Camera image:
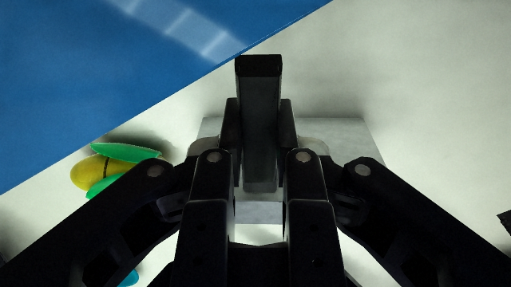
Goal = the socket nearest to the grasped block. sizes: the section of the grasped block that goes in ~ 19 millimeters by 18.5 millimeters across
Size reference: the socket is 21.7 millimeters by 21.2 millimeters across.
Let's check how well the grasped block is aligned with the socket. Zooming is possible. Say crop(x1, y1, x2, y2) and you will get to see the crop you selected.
crop(160, 10, 380, 230)
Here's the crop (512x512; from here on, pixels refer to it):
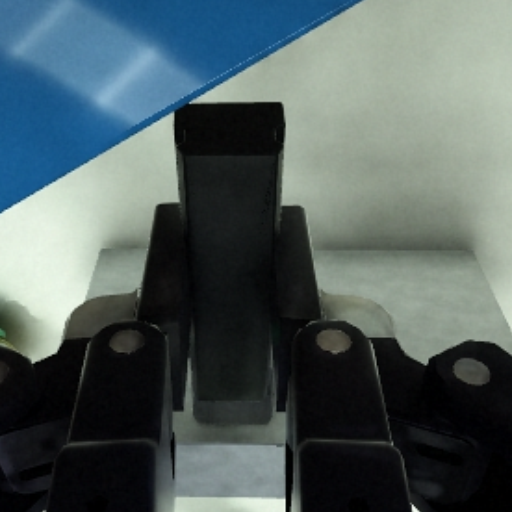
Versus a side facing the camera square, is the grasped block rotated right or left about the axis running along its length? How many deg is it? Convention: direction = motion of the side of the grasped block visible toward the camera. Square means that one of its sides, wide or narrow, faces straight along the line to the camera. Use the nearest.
0°
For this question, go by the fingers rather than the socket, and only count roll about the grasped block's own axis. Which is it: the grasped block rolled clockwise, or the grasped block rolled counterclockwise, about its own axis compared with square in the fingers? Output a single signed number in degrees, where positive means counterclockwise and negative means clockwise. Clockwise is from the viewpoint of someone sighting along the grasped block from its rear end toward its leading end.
0
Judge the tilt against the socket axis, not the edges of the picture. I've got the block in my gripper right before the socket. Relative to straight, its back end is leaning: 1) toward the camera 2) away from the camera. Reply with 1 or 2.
1
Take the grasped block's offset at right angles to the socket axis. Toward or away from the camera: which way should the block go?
Away from the camera
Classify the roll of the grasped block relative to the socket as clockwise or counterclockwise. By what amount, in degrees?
counterclockwise, 1°
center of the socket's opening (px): [231, 394]
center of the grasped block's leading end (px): [229, 371]
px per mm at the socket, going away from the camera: 2.8
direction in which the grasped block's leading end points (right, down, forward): [0.01, 0.66, 0.75]
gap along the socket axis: 13.5 mm
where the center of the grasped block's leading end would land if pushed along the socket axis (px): [229, 411]
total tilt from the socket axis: 11°
